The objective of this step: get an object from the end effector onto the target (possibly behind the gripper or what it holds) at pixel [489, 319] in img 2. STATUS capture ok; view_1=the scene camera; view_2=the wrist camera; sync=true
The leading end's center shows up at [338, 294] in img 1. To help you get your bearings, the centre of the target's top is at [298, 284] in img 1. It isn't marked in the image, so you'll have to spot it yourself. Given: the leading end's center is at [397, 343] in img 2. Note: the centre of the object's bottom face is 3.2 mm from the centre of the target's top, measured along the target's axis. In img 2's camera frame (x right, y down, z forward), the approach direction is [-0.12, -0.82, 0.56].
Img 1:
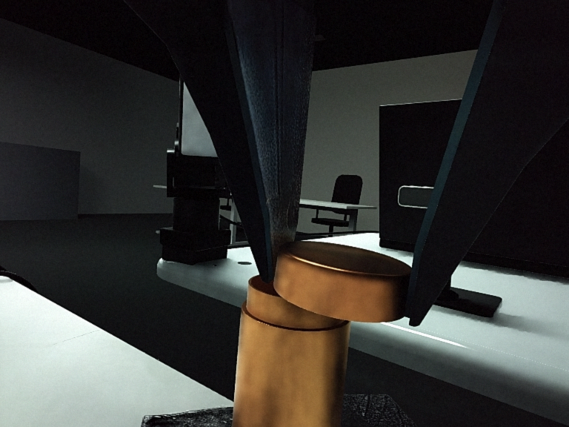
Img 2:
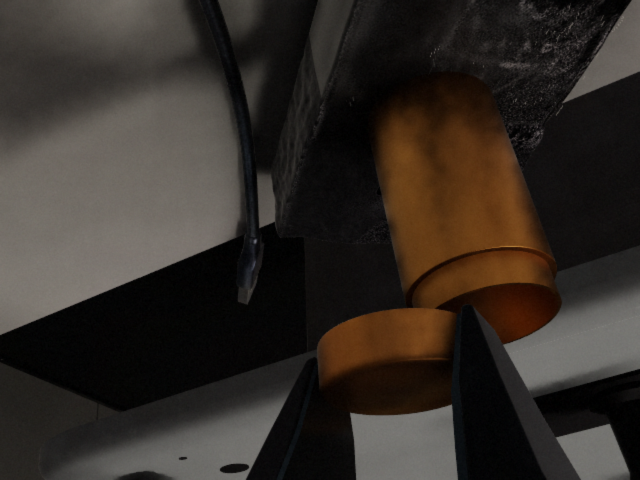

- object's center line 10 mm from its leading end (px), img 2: [403, 389]
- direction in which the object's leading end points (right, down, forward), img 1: [-0.15, 0.98, 0.10]
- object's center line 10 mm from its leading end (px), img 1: [345, 256]
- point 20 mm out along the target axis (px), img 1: [304, 219]
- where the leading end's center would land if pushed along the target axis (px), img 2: [394, 329]
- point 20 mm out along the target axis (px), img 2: [516, 409]

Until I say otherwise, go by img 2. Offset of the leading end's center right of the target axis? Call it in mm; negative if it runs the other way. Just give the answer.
-19.9

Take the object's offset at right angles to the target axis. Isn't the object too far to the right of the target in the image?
No
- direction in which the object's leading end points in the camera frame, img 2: [-0.06, -0.85, 0.53]

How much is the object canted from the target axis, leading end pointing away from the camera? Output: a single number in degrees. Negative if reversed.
-1

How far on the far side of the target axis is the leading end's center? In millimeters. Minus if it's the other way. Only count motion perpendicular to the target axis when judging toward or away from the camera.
-5.6

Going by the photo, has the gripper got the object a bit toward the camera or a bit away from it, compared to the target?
A bit toward the camera, 5.6 mm.
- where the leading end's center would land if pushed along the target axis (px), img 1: [337, 307]
